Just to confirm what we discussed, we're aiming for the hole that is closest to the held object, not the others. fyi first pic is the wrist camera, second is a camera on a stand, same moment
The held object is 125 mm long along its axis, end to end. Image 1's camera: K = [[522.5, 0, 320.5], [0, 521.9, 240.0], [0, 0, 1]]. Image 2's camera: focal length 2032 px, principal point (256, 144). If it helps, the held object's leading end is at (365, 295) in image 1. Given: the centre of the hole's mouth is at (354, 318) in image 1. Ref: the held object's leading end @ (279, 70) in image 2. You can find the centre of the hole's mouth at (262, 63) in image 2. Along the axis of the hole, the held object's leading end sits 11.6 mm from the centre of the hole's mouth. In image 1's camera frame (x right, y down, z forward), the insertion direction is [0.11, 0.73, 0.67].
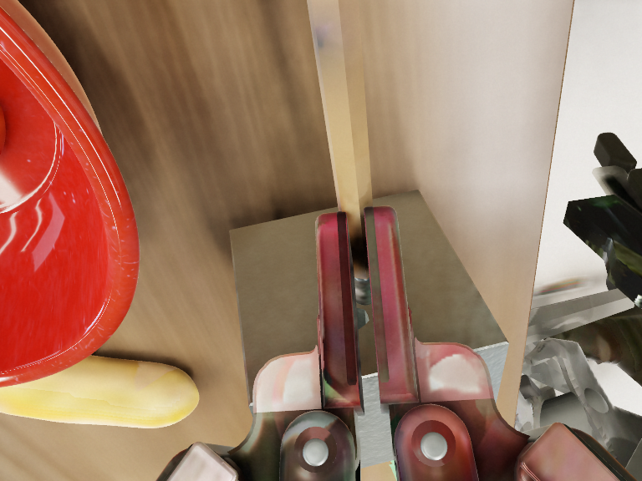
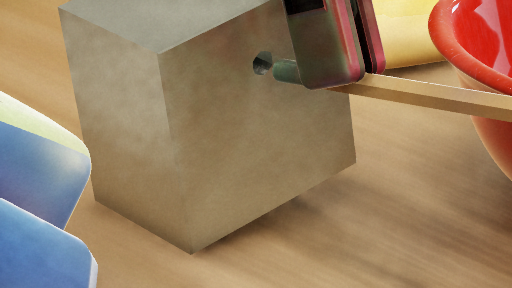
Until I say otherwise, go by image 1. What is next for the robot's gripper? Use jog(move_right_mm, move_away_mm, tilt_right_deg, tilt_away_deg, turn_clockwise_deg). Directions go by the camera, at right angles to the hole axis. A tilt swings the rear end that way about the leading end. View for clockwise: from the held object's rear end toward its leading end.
jog(-3.3, 2.2, 1, 10, 0)
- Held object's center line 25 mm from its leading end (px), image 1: (358, 236)
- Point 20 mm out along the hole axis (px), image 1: (349, 267)
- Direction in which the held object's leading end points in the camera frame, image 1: [0.12, 0.60, 0.79]
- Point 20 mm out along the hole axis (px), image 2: (307, 83)
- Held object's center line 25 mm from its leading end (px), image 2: (338, 79)
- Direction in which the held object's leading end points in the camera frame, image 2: [-0.65, -0.14, 0.75]
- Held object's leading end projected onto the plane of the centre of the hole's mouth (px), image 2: (254, 58)
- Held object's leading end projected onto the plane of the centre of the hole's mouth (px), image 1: (367, 323)
